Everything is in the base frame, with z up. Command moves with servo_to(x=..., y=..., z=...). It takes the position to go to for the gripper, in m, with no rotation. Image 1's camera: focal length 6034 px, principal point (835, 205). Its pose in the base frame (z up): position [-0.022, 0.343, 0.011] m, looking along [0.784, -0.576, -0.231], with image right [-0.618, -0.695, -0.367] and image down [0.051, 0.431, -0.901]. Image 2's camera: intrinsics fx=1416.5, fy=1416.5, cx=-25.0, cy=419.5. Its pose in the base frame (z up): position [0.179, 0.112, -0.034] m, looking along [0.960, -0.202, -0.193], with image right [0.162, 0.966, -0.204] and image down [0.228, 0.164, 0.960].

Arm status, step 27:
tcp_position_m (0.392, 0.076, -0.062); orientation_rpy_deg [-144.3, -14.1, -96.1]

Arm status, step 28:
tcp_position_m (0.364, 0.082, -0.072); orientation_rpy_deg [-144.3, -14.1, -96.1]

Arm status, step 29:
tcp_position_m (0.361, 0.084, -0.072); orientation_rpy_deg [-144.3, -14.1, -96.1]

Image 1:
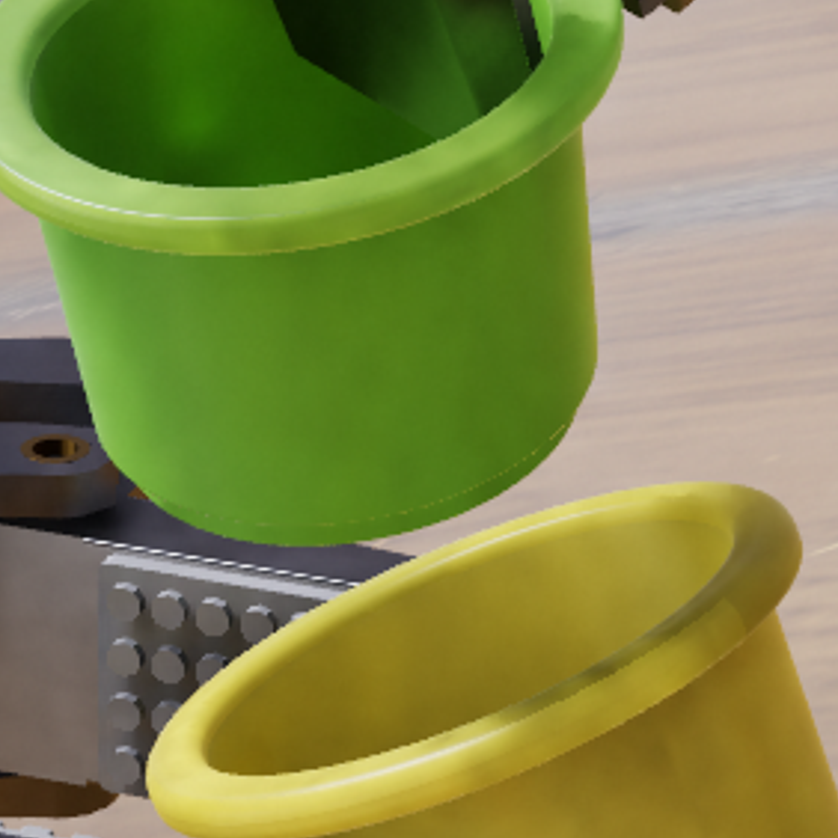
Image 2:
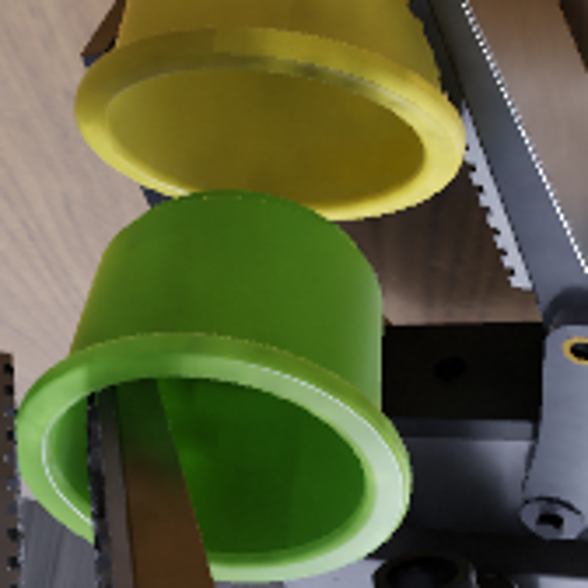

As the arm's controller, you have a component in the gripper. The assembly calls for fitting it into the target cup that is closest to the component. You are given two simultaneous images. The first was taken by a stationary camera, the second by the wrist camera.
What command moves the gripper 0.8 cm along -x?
servo_to(x=0.353, y=0.084, z=-0.072)
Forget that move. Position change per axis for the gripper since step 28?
(-0.003, 0.002, 0.000)
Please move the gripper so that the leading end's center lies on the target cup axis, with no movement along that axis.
servo_to(x=0.359, y=0.084, z=-0.072)
